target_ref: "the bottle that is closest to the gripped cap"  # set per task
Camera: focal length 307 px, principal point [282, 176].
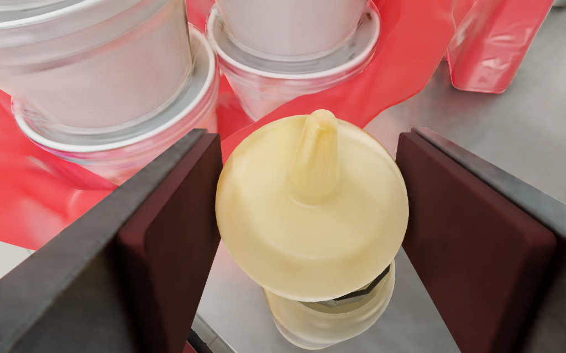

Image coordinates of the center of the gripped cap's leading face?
[307, 212]
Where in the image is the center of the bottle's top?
[334, 239]
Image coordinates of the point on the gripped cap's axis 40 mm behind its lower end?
[321, 123]
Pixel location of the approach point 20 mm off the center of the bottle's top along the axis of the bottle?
[343, 213]
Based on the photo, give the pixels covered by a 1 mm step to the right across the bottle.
3.2
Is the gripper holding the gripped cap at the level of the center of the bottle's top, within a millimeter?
no
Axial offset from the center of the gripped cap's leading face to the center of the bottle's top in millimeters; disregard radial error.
22 mm
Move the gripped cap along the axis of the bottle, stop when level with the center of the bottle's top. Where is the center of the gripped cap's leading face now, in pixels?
[304, 241]
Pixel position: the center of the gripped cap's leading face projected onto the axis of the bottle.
[344, 209]
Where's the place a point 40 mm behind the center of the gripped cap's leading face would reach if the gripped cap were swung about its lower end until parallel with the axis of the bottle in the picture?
[320, 97]
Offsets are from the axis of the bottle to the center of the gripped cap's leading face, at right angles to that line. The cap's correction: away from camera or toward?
Away from the camera.
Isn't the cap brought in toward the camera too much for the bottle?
Yes
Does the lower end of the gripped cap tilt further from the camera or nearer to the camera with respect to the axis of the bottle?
further
